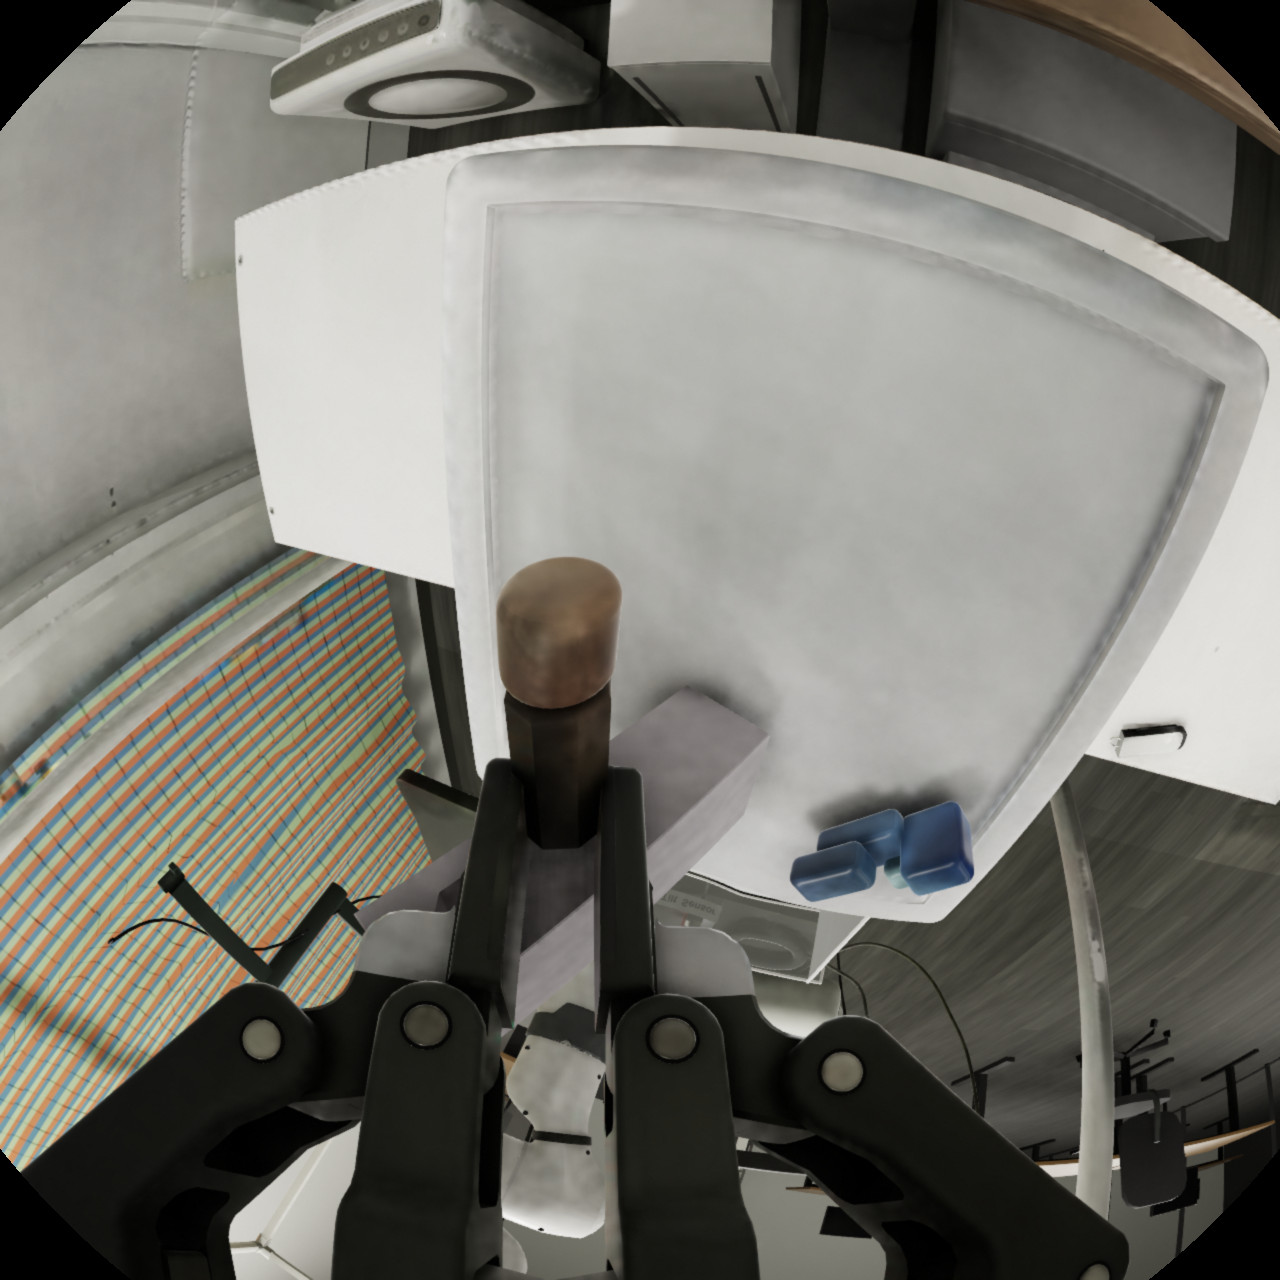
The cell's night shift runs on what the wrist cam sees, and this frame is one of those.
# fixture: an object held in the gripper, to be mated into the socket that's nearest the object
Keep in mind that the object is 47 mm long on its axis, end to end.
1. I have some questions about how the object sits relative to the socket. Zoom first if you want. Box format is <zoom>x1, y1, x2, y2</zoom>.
<zoom>310, 510, 870, 1070</zoom>
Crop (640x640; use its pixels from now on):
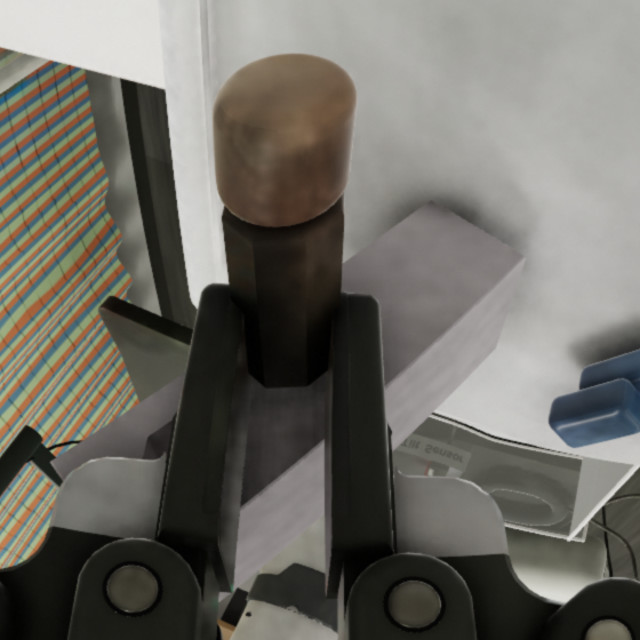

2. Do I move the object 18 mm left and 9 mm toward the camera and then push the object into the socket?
Yes. It's already straight, so go ahead.
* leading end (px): (290, 355)
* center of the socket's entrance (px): (191, 456)
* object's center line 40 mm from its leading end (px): (277, 136)
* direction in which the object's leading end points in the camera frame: [-0.06, 0.81, 0.58]
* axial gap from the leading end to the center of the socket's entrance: 12 mm
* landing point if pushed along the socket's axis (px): (291, 395)
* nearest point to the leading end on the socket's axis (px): (178, 419)
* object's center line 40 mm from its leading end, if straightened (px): (284, 136)
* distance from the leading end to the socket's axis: 20 mm
